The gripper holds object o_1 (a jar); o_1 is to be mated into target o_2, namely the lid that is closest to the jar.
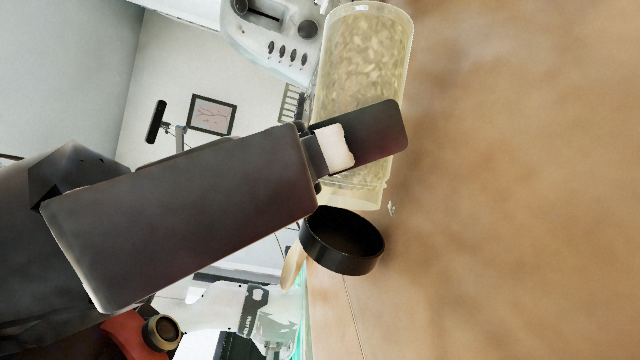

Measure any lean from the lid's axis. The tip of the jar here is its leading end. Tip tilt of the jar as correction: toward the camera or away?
As correction, the tip should be tilted 15° away from the camera.
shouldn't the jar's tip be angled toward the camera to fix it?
no
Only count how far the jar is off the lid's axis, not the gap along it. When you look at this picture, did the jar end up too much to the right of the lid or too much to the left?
left
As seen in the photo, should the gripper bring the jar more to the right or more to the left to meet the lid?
It should bring it more to the right.
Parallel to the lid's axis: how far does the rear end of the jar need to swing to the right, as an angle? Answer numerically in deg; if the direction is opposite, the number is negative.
14
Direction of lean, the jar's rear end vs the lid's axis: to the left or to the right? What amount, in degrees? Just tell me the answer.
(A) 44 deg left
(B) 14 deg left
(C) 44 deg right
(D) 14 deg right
B
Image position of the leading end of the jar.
(342,201)
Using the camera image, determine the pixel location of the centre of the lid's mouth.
(345,228)
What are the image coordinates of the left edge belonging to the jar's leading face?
(306,195)
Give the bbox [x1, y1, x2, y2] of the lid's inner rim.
[306, 205, 382, 256]
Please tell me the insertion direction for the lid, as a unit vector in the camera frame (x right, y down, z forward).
[-0.31, 0.87, 0.38]
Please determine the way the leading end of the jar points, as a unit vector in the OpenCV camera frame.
[-0.14, 0.99, 0.09]
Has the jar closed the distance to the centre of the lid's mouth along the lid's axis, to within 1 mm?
No
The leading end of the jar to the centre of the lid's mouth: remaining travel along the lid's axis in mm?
14 mm
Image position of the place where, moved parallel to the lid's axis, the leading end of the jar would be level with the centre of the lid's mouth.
(333,223)
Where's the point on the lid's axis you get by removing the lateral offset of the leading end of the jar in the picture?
(354,206)
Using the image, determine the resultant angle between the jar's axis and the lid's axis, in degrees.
21 deg
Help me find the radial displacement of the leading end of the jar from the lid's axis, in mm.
7 mm
